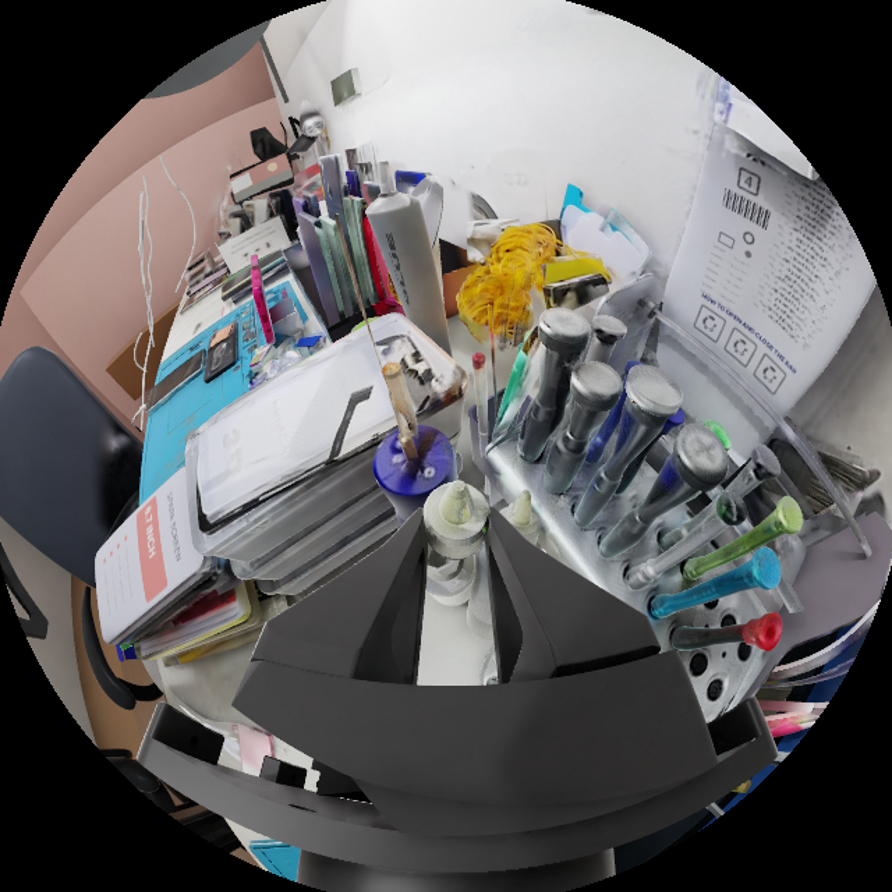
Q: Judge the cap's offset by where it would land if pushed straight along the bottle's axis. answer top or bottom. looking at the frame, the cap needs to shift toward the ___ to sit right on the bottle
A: bottom
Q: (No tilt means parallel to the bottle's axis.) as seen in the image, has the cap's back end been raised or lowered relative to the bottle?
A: it's been raised.
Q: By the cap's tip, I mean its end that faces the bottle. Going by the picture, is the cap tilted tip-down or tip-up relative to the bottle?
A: tip-down
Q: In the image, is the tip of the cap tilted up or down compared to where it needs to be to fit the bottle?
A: down
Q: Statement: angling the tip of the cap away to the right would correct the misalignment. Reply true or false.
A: true
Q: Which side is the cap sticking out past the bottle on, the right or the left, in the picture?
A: right
